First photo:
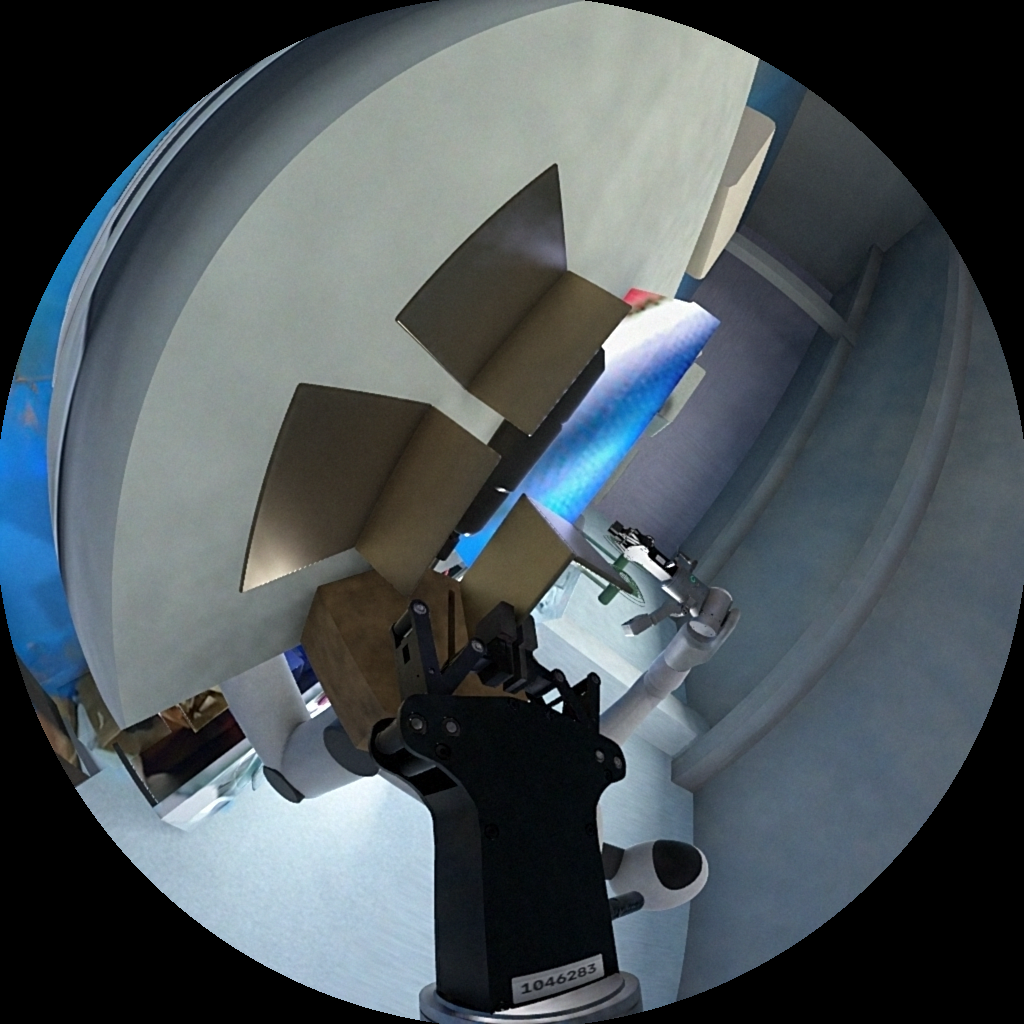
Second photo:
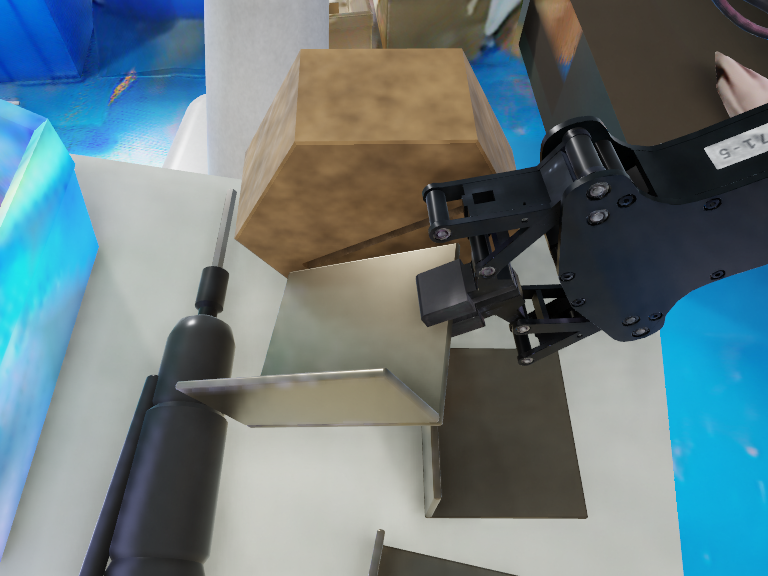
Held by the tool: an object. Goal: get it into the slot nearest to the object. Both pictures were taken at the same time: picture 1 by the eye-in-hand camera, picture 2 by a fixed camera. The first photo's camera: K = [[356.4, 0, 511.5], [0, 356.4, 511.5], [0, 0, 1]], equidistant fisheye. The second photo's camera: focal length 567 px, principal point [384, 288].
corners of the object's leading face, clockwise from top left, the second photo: [290, 270], [456, 241], [459, 246], [294, 274]
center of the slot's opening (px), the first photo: [451, 639]
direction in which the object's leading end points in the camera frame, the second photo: [0.15, -0.85, 0.50]
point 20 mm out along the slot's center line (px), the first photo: [469, 617]
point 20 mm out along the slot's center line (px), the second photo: [385, 277]
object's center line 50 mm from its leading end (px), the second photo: [345, 372]

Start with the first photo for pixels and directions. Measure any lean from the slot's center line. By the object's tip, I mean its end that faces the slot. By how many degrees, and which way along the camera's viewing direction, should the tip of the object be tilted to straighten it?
11° away from the camera

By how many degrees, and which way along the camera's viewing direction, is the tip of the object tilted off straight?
11° toward the camera

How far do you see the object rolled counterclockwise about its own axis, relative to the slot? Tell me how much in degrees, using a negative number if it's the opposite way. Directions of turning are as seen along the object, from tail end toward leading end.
-1
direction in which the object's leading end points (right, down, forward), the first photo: [-0.57, 0.80, 0.17]
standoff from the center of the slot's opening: 11.0 mm
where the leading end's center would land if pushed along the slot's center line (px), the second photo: [367, 237]
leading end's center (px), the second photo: [368, 259]
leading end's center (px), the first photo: [466, 621]
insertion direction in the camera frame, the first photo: [-0.55, 0.76, 0.35]
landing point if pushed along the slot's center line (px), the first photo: [456, 633]

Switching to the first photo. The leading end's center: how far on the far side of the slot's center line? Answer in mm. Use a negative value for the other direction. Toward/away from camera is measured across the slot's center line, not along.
6.6

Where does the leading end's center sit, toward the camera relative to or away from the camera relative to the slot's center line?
away
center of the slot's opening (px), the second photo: [383, 237]

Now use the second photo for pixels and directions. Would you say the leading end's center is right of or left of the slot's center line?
left

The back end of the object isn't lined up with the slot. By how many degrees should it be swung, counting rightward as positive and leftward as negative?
+11°

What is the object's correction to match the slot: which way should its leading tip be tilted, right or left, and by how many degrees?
Left, 11 degrees
